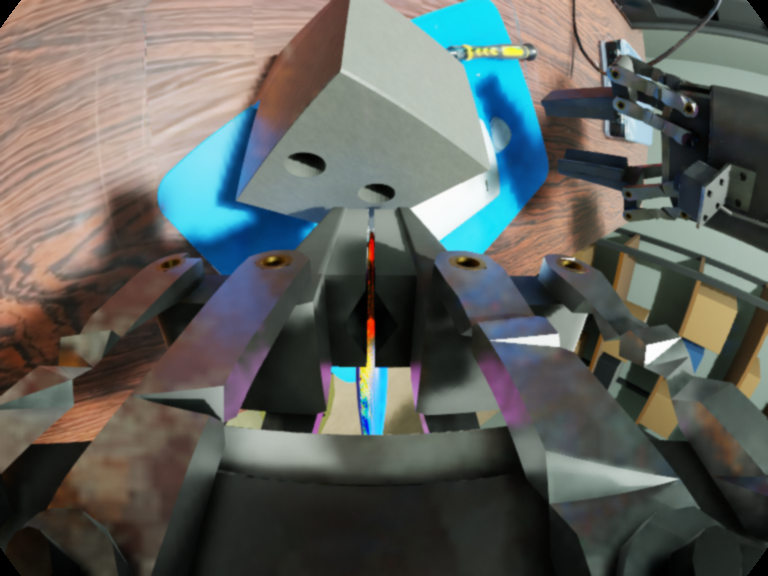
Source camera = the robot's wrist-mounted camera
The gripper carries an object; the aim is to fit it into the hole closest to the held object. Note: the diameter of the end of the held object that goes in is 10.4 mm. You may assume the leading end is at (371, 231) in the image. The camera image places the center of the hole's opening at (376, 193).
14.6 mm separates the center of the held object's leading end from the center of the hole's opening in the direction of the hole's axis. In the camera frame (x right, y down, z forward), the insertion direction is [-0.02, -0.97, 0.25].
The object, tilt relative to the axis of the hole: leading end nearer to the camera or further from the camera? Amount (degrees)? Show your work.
If it were straight, the object would be seen about 65° from end-on
It's seen about 84° from end-on
Its rear end leans 84 - 65 = 19° further from the camera, so its leading end points nearer to the camera
So: nearer, 19 deg
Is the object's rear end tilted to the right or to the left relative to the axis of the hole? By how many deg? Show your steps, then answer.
Leading end at (371, 231)
50 mm back along its center line: (371, 376)
If it were straight, that would be at (373, 386)
The difference has a component of 2.6 px to the left
At about 3.06 px/mm, that's 2.6 / 3.06 = 0.8 mm
Its rear end leans asin(0.8 / 50) = 1° that way, so its leading end points to the right
So: left, 1 deg
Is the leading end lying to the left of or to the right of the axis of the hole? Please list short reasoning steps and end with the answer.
Leading end at (371, 231), hole at (376, 193)
Gap along the axis ≈ 14.6 mm
Pushed straight in, it lands at (371, 194)
Its miss has a component of 5.0 px to the left
Scale that way ≈ 2.85 px/mm
Offset = 5.0 / 2.85 = 1.8 mm
So: left
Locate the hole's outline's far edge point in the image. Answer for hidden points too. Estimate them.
(376, 203)
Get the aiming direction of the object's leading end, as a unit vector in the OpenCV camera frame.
[0.00, -1.00, -0.08]
